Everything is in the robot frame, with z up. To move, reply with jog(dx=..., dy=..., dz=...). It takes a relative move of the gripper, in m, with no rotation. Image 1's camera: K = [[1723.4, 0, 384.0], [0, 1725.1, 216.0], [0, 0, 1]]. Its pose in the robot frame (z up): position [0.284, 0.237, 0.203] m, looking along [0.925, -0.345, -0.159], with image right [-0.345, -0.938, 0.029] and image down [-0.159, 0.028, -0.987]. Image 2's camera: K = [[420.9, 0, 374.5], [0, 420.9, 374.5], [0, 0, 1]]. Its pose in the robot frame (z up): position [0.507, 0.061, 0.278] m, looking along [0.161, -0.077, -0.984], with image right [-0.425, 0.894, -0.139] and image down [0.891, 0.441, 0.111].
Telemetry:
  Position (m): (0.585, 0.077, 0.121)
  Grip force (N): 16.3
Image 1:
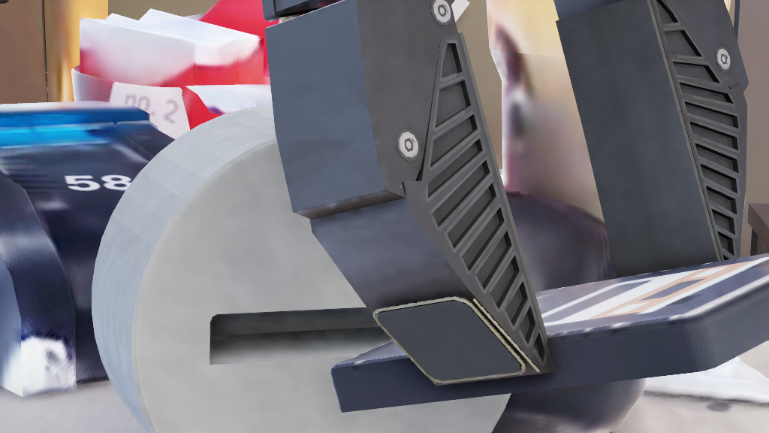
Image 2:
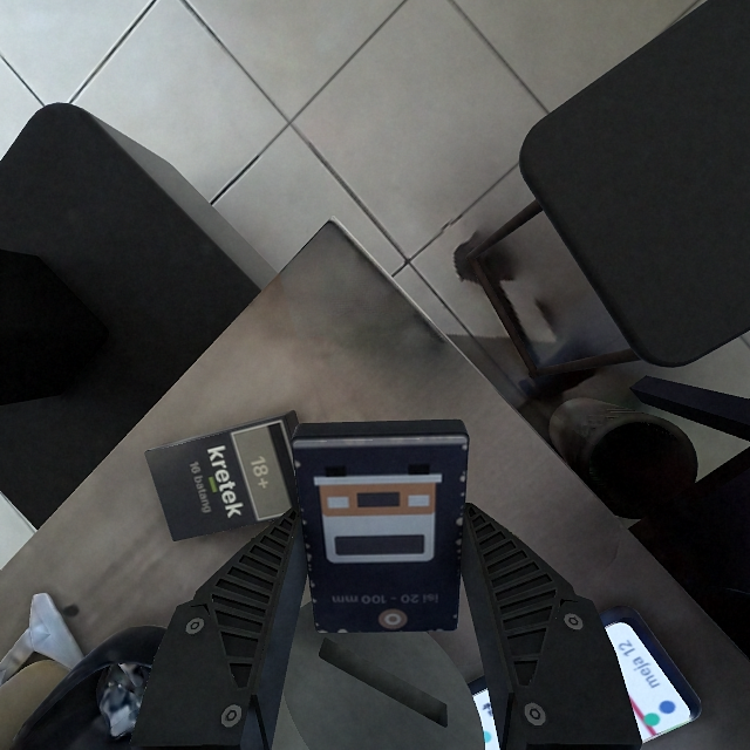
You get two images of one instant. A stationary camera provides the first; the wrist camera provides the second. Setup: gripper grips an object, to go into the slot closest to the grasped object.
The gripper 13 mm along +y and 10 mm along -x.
jog(dx=-0.010, dy=0.013, dz=0.000)
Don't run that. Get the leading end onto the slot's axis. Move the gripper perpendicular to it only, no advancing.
jog(dx=0.000, dy=0.011, dz=-0.001)
